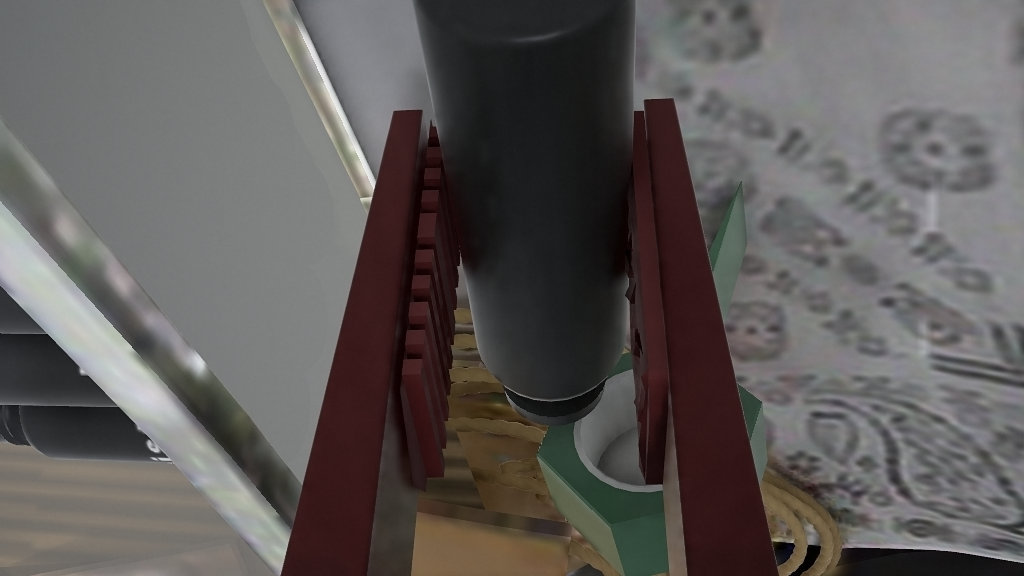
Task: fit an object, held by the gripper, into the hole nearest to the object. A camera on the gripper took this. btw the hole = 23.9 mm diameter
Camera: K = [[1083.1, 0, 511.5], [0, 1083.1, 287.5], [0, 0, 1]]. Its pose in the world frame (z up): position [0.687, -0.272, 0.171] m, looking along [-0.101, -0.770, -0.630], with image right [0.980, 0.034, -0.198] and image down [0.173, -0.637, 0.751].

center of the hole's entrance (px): (647, 426)
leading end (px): (554, 383)
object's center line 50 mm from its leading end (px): (537, 192)
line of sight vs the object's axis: 29 degrees
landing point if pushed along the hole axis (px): (571, 437)
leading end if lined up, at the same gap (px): (635, 371)
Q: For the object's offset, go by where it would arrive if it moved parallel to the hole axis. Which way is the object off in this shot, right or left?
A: It's off to the left.
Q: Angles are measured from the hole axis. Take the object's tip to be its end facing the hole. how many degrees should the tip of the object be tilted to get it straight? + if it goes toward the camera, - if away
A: +9°
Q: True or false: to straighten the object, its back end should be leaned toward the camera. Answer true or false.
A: false
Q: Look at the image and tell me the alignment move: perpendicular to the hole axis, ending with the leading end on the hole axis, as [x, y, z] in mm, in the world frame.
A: [12.8, 3.4, -2.9]
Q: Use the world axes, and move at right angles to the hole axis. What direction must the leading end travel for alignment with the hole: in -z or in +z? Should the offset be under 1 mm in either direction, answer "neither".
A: -z
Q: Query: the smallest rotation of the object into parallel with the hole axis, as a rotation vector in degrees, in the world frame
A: [-6, -2, 10]
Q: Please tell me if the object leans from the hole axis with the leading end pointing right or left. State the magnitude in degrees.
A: left, 7 degrees
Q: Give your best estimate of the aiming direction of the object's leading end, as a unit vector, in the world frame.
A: [0.09, -0.99, -0.11]
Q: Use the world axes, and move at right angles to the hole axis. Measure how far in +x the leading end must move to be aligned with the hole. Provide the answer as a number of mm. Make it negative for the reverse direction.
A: 12.8
